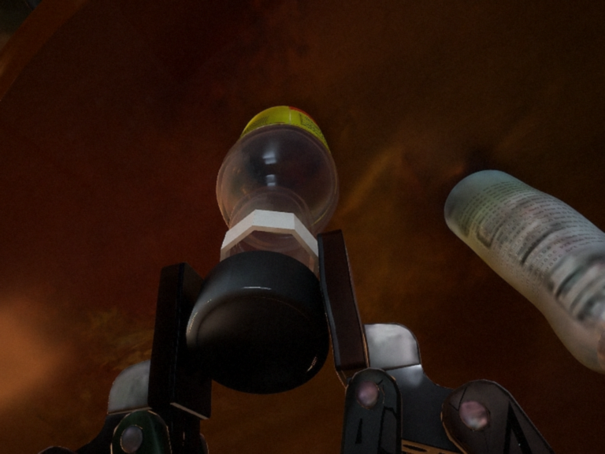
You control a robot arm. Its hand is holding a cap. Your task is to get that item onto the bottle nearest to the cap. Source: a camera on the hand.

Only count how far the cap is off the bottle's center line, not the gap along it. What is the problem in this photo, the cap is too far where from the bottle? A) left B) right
A
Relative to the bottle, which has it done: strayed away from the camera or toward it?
away
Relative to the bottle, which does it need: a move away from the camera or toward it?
toward
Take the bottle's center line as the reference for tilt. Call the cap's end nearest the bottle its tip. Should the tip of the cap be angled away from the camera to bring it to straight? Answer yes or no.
yes
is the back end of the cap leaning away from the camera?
yes
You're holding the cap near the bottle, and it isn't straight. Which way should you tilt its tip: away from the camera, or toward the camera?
away
